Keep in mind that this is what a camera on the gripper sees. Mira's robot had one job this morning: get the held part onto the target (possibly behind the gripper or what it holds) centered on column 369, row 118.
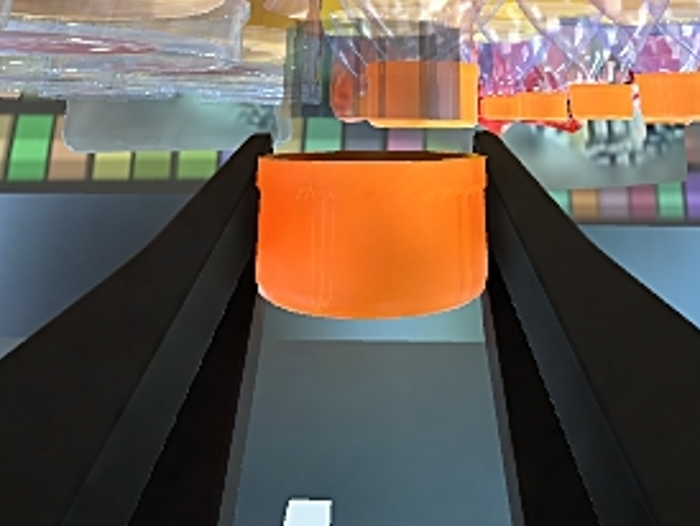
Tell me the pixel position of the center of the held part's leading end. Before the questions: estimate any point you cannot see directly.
(372, 155)
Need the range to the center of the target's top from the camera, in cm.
11.0 cm
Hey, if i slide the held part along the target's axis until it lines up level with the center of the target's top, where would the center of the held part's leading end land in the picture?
(373, 118)
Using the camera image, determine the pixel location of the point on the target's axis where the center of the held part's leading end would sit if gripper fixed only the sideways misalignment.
(369, 154)
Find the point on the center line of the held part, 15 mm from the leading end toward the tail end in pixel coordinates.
(372, 281)
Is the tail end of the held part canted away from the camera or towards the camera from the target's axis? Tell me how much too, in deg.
0°
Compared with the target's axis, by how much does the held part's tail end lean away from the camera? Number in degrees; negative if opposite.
0
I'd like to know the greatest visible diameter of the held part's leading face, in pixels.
229 px
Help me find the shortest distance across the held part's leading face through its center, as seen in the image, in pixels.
12 px
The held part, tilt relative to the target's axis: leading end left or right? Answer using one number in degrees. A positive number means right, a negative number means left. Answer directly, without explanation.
-1
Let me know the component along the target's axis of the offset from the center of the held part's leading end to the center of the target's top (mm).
4.7 mm
